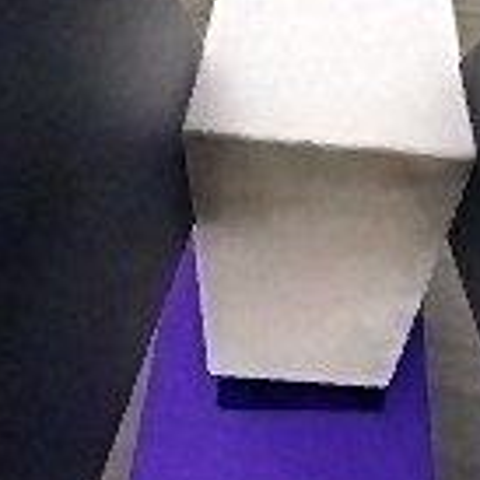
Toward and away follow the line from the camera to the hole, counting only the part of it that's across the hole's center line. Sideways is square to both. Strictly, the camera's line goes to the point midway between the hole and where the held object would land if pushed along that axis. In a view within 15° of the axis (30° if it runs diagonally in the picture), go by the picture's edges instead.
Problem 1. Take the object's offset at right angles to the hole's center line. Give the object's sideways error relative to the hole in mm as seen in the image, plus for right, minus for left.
+2 mm

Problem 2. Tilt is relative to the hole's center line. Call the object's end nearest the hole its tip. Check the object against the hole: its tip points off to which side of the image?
Left

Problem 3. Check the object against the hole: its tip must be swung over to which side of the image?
Right

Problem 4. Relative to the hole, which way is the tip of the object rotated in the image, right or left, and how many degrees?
Left, 13 degrees
